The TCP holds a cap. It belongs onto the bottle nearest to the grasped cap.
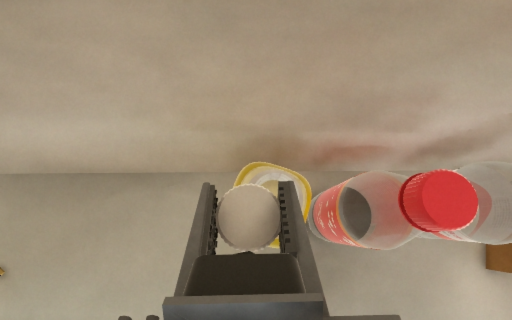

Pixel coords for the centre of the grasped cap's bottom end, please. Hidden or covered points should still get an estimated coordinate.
(249,220)

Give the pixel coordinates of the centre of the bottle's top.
(275,195)

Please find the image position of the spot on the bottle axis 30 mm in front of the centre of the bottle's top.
(281,188)

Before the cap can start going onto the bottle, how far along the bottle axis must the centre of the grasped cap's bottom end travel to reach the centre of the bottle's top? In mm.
Unclear when looking along the axis: about 0 to 15 mm. A look from the side would settle it.

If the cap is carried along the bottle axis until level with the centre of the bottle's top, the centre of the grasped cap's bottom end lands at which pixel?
(249,220)

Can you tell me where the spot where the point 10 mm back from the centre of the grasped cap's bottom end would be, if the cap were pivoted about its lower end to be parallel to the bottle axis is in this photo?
(249,219)

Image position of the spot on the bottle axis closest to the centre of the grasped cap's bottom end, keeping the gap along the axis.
(277,193)

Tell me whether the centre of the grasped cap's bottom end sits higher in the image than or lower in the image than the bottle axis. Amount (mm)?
12.9 mm lower

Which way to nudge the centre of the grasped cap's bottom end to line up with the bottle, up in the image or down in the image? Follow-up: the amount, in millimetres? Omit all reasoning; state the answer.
12.9 mm up

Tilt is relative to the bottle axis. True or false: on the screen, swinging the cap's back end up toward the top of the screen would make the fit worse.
True

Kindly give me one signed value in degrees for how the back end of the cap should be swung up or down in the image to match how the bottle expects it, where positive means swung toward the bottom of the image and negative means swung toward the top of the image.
+5.1°

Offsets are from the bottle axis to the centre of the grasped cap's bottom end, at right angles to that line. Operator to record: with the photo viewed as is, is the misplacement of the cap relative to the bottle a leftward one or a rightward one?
Leftward

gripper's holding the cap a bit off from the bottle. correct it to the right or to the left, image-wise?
to the right

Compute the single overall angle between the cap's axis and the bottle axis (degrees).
5.1
